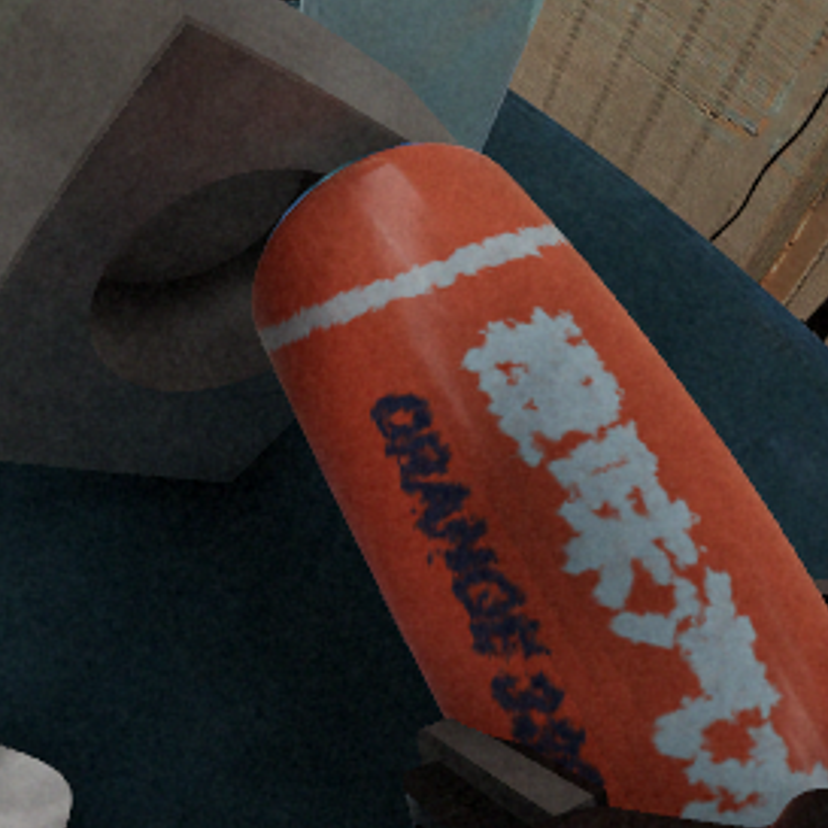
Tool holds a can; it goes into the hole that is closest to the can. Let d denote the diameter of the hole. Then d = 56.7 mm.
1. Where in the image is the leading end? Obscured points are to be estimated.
(377, 245)
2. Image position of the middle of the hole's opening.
(238, 291)
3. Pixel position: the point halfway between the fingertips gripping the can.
(628, 709)
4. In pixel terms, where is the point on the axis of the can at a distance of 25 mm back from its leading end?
(441, 342)
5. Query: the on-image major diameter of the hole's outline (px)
308
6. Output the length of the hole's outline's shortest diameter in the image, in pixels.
193
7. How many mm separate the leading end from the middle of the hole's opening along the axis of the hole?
3.0 mm
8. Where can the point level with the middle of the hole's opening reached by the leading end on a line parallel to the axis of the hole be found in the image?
(370, 234)
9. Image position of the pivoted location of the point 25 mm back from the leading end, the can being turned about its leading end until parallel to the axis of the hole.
(442, 343)
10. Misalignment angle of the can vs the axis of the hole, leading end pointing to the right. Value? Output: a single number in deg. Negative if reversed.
0
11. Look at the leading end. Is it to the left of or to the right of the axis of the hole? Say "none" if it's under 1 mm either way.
Right
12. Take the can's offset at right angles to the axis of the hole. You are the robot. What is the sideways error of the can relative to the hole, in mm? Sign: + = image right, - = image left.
+26.5 mm
